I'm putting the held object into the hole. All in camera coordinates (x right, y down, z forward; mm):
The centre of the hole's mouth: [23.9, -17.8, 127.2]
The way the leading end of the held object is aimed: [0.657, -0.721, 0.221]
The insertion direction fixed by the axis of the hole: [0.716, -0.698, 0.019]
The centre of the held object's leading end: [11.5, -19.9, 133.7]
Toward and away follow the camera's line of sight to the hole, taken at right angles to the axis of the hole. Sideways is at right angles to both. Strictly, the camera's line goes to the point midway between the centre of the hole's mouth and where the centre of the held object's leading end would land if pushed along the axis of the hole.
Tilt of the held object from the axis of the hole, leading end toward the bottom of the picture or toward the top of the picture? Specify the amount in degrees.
up, 3 deg
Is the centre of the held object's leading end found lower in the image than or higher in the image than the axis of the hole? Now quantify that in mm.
higher, 10.1 mm
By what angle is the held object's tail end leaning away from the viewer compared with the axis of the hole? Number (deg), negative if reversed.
-12
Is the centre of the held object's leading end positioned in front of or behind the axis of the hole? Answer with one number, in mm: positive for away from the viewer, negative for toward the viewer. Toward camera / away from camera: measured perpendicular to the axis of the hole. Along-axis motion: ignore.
6.7
